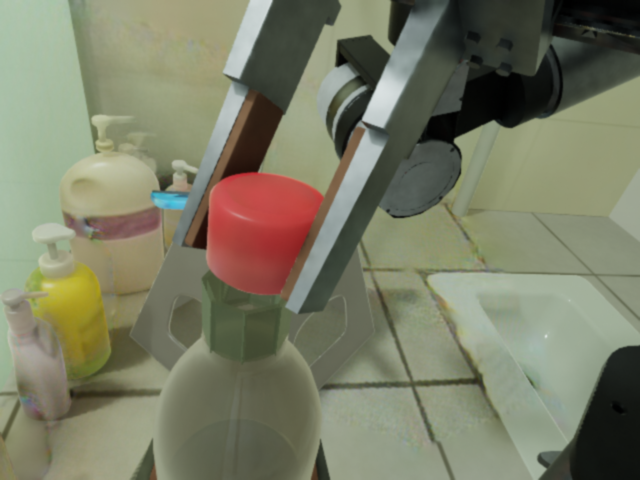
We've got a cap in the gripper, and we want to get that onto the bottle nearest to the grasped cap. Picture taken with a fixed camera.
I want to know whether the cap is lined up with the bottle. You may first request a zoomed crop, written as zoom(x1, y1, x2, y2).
zoom(150, 170, 350, 370)
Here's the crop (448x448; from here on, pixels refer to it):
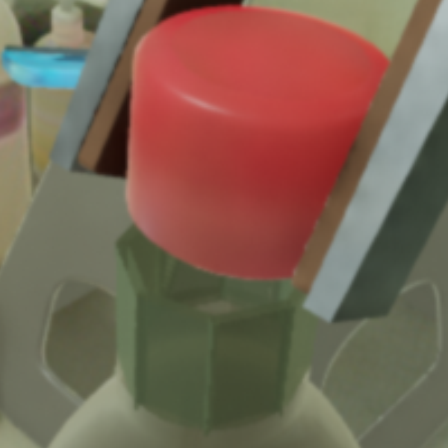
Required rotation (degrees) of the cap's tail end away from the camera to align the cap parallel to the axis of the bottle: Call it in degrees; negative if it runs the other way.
-4
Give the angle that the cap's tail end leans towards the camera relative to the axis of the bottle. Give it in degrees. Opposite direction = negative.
-4
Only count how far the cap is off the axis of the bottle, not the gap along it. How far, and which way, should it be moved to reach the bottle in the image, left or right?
3.2 mm left
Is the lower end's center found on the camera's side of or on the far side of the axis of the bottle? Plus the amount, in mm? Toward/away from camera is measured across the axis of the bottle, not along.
5.5 mm to the far side
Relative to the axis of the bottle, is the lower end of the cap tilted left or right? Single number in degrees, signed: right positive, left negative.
-1
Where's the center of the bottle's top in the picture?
[222, 248]
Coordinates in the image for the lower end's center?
[251, 212]
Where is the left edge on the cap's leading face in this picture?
[130, 199]
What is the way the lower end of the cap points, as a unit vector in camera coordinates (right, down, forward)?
[-0.17, 0.85, 0.50]
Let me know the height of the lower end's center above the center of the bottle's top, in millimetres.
1.8
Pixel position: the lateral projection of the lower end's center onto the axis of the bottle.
[223, 237]
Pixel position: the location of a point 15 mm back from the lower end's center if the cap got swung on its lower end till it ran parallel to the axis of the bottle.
[261, 115]
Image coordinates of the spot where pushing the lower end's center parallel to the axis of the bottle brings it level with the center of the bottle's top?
[250, 223]
